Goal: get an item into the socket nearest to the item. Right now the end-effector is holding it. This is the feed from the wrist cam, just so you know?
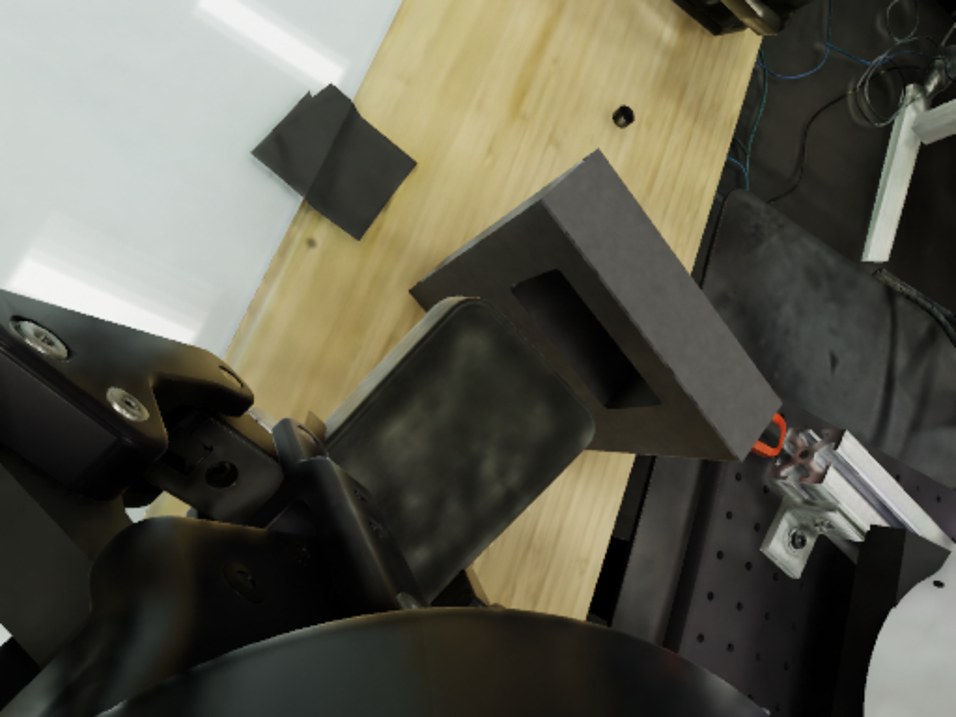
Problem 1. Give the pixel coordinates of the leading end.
[530, 351]
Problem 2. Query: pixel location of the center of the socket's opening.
[583, 344]
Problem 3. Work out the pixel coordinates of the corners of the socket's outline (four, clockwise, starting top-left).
[507, 287], [555, 265], [665, 407], [605, 409]
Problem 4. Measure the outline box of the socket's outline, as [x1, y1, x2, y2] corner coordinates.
[507, 265, 665, 409]
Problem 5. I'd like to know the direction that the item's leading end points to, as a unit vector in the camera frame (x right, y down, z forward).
[0.70, -0.71, 0.10]
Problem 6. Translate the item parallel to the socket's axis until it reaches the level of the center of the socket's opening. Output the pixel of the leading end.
[580, 299]
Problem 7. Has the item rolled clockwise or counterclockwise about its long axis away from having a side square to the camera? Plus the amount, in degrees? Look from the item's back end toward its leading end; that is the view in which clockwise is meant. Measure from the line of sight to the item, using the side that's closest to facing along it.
15.1 deg clockwise
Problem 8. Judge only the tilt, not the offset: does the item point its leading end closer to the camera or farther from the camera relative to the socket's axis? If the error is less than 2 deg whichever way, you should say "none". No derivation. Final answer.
closer
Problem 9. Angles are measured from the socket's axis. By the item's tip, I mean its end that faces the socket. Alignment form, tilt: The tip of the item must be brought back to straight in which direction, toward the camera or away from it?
The tip must be brought back 15.4° away from the camera.
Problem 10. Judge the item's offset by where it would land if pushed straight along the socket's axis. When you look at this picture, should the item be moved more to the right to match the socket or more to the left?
right
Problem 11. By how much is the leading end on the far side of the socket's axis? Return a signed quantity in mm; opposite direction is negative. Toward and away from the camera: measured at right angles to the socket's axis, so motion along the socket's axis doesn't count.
-18.5
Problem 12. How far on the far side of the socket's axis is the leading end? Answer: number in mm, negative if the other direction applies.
-18.5
